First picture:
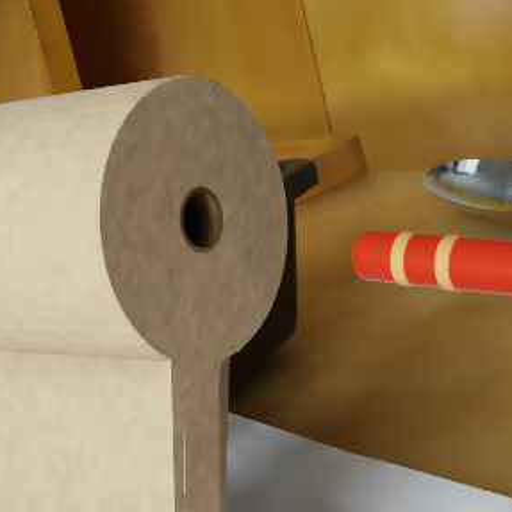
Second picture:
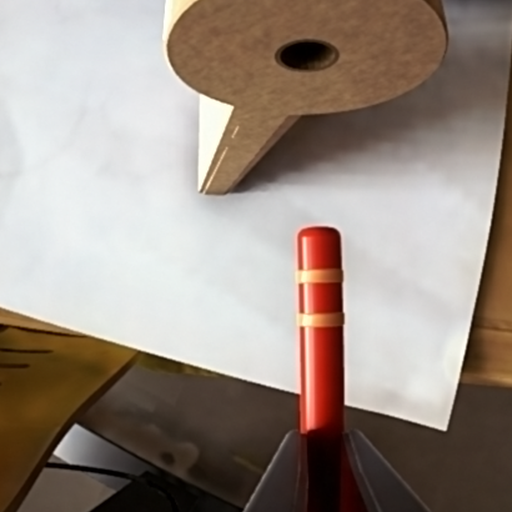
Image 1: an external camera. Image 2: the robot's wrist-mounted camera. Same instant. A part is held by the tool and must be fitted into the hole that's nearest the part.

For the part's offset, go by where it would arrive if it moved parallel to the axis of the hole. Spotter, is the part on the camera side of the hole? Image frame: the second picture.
No
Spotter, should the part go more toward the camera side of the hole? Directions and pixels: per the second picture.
Yes
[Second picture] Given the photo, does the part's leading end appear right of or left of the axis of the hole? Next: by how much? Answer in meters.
right, 0.0006 m
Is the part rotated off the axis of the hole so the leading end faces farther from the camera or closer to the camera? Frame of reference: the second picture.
closer
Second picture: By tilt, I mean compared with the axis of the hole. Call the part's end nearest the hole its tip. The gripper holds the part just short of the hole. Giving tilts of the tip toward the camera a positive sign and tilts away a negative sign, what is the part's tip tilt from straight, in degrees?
+5.7°
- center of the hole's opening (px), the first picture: (201, 219)
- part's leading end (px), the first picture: (361, 254)
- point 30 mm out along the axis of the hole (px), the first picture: (360, 212)
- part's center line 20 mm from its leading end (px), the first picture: (490, 266)
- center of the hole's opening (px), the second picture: (307, 56)
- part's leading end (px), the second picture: (318, 227)
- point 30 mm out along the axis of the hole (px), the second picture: (315, 231)
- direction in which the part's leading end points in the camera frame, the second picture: [-0.03, -1.00, -0.04]
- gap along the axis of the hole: 0.0280 m
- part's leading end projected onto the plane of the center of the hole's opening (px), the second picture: (311, 75)
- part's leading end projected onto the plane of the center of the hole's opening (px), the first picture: (214, 256)
